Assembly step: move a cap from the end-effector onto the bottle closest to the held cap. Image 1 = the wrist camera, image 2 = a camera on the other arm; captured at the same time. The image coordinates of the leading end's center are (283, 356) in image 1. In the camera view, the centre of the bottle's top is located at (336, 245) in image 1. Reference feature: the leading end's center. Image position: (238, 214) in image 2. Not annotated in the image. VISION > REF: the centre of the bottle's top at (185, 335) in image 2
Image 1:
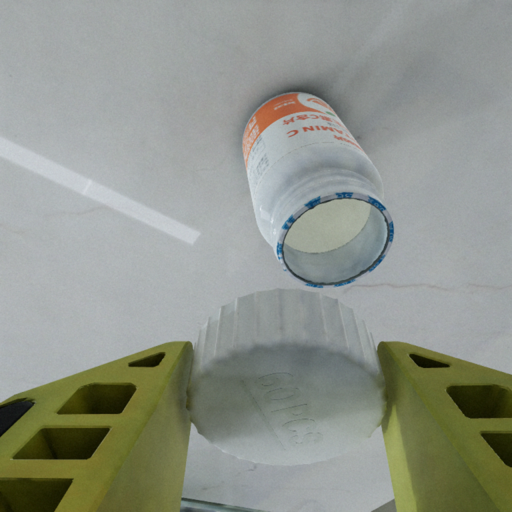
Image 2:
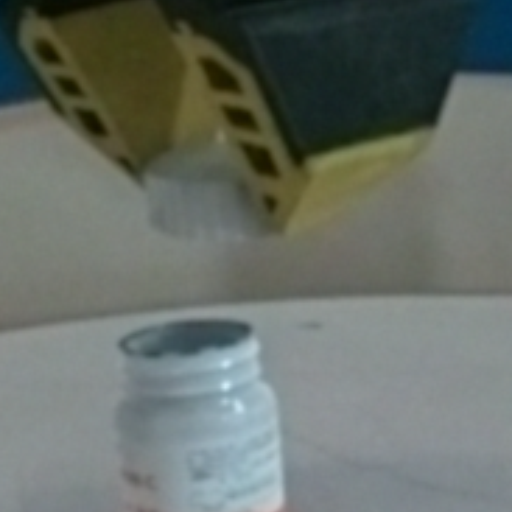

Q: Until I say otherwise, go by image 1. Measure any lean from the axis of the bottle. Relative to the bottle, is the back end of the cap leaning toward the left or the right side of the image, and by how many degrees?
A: Toward the left side, 6 degrees
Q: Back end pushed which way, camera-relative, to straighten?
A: Away from the camera.
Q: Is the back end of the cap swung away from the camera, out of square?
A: No
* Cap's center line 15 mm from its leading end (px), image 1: (286, 412)
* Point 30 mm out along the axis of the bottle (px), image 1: (368, 319)
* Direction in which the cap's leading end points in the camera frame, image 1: [0.02, -0.56, 0.83]
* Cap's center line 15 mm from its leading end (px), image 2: (234, 159)
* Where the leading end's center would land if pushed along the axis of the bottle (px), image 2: (249, 343)
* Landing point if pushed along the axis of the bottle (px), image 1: (264, 262)
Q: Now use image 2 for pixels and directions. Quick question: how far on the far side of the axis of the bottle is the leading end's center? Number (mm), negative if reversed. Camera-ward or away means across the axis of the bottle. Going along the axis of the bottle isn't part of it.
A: -15.3
